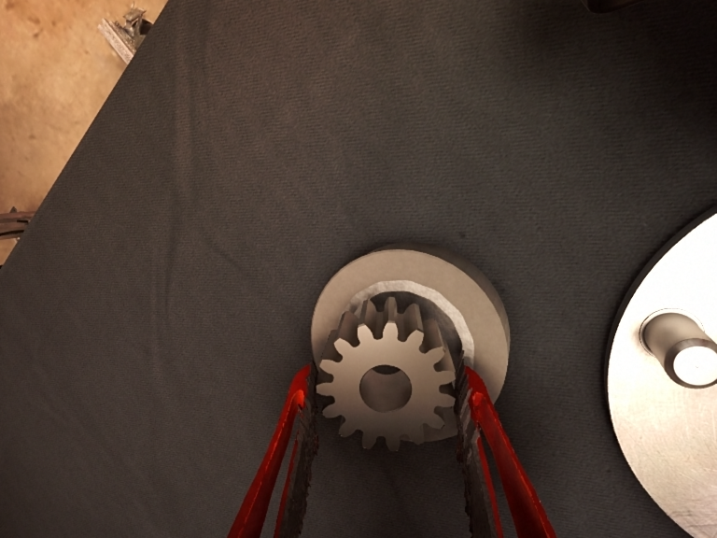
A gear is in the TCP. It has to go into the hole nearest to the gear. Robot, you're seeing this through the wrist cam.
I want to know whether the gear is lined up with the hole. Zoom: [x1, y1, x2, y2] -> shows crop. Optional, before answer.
[250, 200, 530, 480]
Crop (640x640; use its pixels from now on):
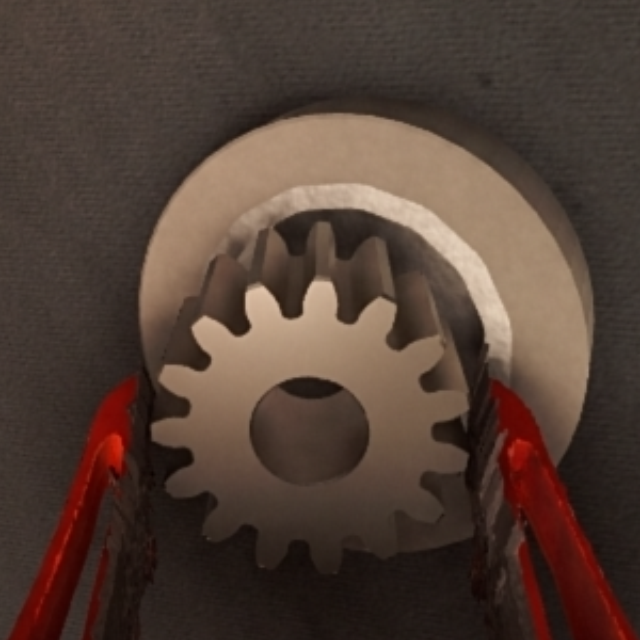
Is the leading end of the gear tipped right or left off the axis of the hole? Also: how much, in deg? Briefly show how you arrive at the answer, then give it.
Leading end at (311, 353)
20 mm back along its center line: (309, 412)
If it were straight, that would be at (268, 407)
The difference has a component of 39.9 px right
At about 7.1 px/mm, that's 39.9 / 7.1 = 5.6 mm
Its rear end leans asin(5.6 / 20) = 16° that way, so its leading end points left
Answer: 16 deg left
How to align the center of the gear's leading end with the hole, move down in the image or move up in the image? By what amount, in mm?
0.3 mm down
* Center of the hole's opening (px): (345, 342)
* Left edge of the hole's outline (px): (216, 324)
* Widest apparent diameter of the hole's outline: 281 px
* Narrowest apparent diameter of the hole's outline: 248 px
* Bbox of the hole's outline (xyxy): [216, 208, 484, 469]
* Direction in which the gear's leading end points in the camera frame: [0.07, -0.22, 0.97]
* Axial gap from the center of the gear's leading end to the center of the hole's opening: 6.8 mm
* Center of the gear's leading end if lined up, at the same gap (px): (333, 358)
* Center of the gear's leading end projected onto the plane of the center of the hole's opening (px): (323, 337)
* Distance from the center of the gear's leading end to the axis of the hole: 3.6 mm
